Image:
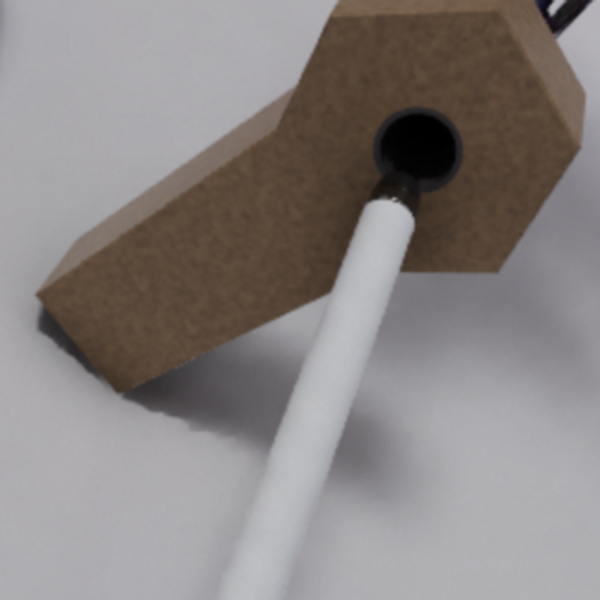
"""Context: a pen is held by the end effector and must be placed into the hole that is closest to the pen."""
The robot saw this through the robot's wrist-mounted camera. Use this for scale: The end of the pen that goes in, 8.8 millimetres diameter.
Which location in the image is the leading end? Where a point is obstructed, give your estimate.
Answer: (403, 179)
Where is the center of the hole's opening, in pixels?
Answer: (417, 151)
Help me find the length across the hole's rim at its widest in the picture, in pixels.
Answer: 77
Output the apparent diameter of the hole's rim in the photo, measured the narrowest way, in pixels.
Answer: 73
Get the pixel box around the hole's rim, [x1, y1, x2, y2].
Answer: [379, 113, 456, 187]
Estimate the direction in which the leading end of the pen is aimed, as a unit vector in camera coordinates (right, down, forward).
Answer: [0.31, -0.82, 0.48]
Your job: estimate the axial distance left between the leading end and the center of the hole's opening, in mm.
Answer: 5
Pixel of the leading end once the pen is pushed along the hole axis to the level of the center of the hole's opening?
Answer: (407, 166)
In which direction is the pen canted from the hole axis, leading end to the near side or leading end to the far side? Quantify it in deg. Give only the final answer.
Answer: 20.6° to the near side
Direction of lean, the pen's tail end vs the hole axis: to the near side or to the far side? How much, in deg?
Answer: 20.6° to the far side
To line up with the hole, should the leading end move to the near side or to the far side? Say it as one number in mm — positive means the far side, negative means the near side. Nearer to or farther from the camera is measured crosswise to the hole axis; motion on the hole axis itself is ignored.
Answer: -3
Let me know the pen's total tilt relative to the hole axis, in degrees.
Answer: 20.7
